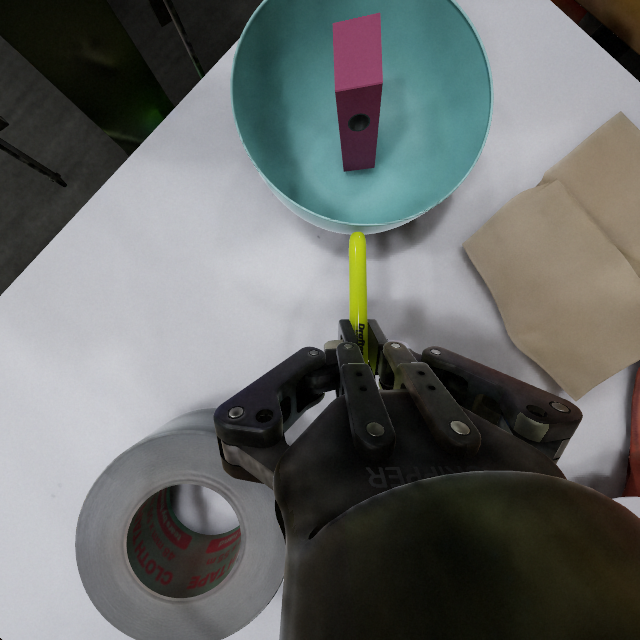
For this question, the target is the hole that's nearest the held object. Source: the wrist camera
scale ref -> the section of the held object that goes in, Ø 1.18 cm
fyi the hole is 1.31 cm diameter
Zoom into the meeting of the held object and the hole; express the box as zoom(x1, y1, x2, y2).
zoom(220, 70, 460, 310)
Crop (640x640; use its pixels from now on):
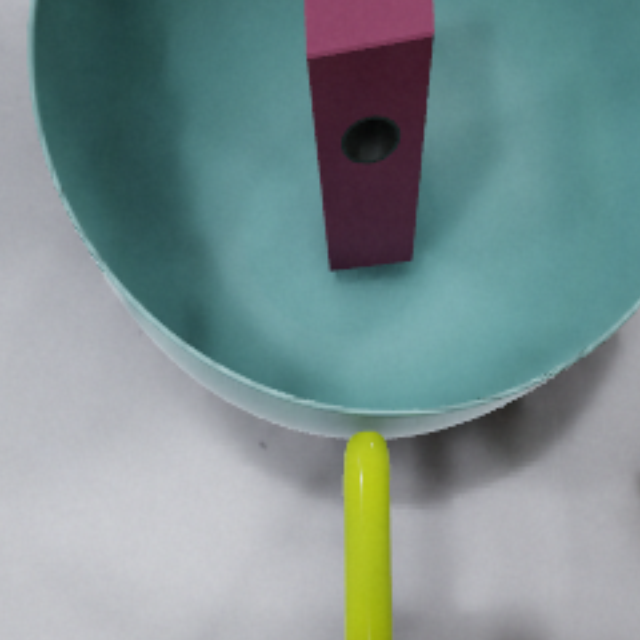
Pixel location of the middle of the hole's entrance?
(370, 140)
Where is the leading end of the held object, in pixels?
(366, 436)
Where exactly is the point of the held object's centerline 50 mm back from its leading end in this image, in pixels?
(369, 631)
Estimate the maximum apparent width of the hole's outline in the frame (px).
53 px
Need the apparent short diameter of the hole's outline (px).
40 px
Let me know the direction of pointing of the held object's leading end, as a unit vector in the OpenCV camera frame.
[-0.01, -1.00, 0.05]
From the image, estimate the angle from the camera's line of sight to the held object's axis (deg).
68°
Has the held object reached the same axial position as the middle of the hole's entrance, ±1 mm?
no
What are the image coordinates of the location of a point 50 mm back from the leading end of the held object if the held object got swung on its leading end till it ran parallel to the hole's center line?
(373, 632)
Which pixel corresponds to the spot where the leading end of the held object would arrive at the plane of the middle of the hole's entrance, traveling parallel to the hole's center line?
(356, 142)
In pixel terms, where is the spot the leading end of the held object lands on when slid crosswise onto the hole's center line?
(380, 435)
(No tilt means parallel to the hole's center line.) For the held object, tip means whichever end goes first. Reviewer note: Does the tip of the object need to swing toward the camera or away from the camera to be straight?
The tip needs to swing 2° toward the camera.
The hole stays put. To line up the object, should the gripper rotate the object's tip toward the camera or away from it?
Rotate the tip 2° toward the camera.
